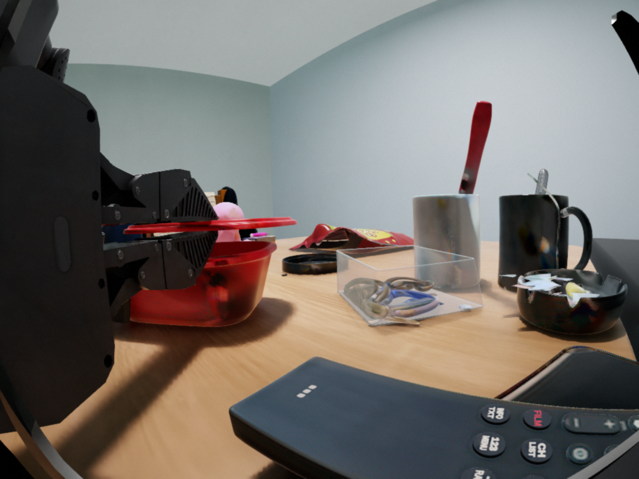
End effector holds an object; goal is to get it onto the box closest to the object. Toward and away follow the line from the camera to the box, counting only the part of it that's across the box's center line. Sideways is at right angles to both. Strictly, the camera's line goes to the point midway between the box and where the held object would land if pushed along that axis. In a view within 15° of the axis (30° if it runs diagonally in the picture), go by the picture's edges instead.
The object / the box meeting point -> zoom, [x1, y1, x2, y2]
[50, 60, 400, 410]
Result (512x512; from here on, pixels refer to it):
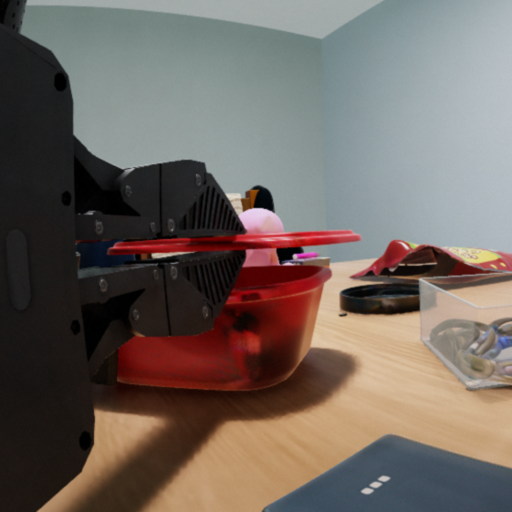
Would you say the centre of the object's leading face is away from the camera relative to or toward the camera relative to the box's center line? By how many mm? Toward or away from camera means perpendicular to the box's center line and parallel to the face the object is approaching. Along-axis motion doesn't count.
Hard to tell from this view: somewhere between 15.0 mm toward and 10.0 mm away. A closer look or another angle would help.
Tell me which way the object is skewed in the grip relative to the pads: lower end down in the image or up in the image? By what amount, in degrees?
down, 90°
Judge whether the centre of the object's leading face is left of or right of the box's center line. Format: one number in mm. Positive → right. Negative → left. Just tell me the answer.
23.1
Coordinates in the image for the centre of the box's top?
(195, 277)
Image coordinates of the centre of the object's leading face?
(230, 246)
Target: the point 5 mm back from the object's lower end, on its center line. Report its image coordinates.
(230, 238)
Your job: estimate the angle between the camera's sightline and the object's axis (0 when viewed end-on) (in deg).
89°
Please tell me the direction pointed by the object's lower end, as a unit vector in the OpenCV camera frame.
[0.03, 1.00, 0.08]
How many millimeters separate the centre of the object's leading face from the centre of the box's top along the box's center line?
16.7 mm
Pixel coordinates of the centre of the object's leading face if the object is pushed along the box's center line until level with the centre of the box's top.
(232, 273)
